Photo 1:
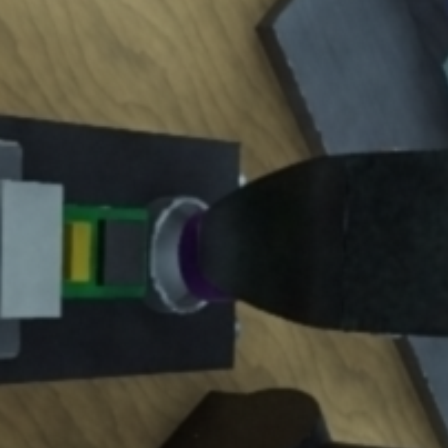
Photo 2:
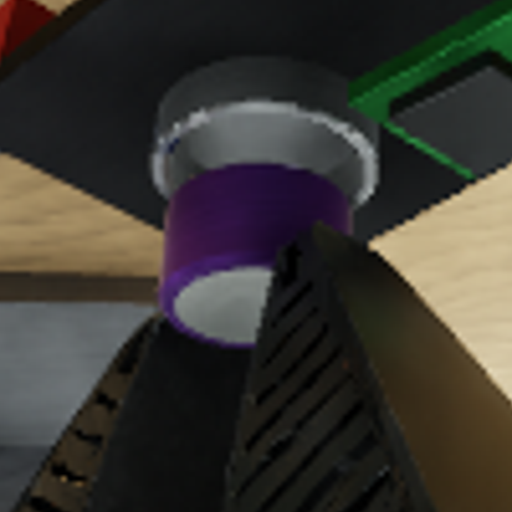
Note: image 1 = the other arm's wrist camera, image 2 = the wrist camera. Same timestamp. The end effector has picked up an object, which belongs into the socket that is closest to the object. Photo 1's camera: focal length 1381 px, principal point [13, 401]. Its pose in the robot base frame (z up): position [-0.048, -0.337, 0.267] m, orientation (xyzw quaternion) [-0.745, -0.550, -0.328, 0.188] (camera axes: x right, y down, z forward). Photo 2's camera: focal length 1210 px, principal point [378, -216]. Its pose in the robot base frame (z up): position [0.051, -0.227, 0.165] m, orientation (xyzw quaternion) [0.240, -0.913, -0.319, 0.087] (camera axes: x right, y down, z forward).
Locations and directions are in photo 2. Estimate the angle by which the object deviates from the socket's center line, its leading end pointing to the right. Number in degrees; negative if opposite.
-2
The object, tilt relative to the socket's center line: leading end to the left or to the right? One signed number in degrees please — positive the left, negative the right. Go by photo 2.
2
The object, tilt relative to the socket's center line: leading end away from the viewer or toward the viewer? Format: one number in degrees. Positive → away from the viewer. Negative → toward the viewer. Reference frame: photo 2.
-2
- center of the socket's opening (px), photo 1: [188, 255]
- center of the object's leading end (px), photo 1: [204, 255]
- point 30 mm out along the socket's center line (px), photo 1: [317, 255]
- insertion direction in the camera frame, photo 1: [-0.70, -0.08, 0.71]
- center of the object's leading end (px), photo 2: [259, 208]
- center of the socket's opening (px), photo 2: [264, 173]
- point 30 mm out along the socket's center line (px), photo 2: [239, 494]
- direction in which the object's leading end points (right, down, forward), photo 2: [-0.03, -0.65, 0.76]
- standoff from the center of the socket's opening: 4 mm
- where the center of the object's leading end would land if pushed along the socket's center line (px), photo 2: [262, 174]
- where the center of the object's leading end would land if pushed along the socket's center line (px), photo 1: [189, 255]
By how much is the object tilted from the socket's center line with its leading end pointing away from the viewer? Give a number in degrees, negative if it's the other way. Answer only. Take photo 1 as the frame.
-1
